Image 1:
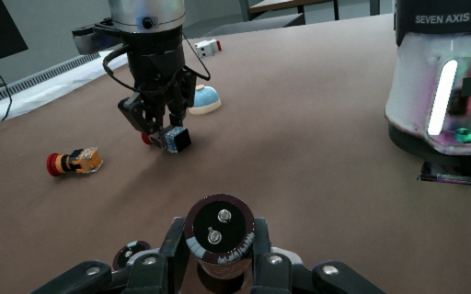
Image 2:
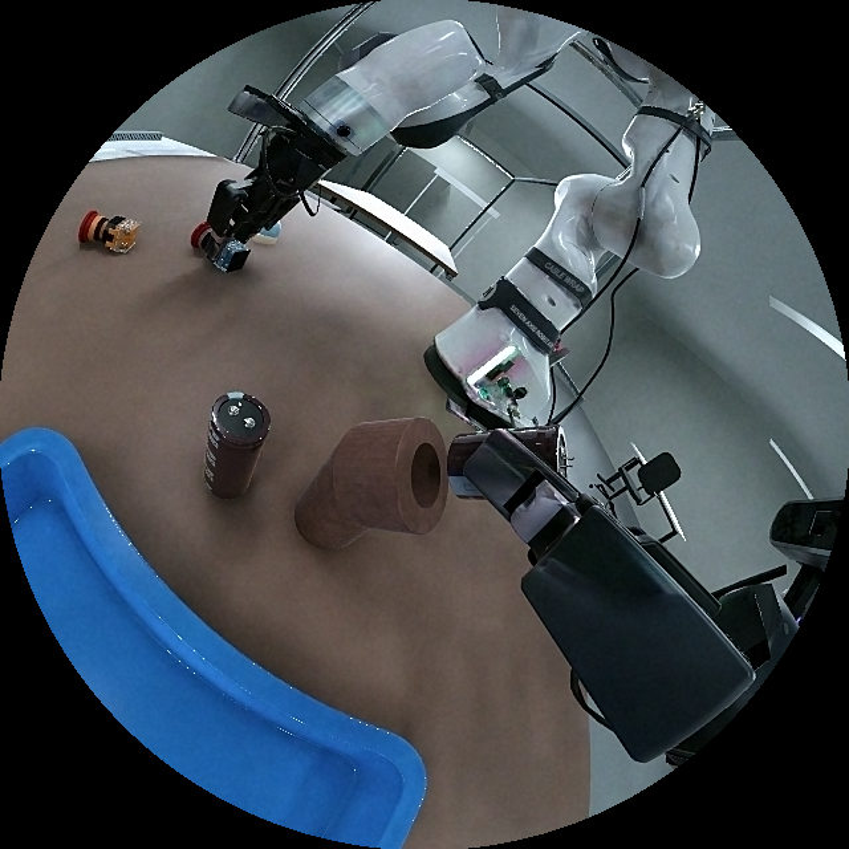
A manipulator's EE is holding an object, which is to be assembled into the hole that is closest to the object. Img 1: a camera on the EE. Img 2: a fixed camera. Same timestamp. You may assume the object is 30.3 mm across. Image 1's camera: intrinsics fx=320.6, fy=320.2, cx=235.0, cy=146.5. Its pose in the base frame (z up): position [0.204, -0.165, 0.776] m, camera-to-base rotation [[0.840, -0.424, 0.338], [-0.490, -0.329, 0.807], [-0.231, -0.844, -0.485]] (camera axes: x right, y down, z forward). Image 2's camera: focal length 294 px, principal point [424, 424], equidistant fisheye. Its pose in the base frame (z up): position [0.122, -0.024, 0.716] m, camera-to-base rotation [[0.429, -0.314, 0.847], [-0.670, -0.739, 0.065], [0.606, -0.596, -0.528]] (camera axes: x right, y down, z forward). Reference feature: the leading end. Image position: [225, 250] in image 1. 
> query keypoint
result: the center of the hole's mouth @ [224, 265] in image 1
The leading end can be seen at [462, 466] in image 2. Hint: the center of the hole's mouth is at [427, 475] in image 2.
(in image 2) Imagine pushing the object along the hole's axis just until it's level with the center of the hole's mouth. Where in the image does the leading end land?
[426, 466]

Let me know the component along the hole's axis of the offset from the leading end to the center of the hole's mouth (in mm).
18 mm

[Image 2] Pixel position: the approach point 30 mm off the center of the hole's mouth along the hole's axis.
[488, 475]

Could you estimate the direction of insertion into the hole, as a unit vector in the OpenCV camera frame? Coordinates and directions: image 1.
[-0.12, 0.52, 0.85]

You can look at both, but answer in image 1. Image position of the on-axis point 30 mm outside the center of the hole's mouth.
[229, 253]

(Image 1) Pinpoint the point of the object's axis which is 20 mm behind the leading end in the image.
[223, 240]

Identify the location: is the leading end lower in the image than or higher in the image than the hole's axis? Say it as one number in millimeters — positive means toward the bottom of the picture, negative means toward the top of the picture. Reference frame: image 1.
-4

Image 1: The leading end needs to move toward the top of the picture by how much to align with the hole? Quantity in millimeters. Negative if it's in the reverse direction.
-4

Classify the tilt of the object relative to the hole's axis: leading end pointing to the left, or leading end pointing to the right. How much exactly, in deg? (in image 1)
Right, 8°

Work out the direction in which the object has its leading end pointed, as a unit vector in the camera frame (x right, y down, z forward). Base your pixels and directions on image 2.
[-0.82, 0.09, 0.57]

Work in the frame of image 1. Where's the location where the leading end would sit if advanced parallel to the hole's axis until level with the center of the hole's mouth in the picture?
[222, 257]

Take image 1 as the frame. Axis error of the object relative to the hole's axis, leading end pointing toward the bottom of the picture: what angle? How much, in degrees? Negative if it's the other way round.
-1
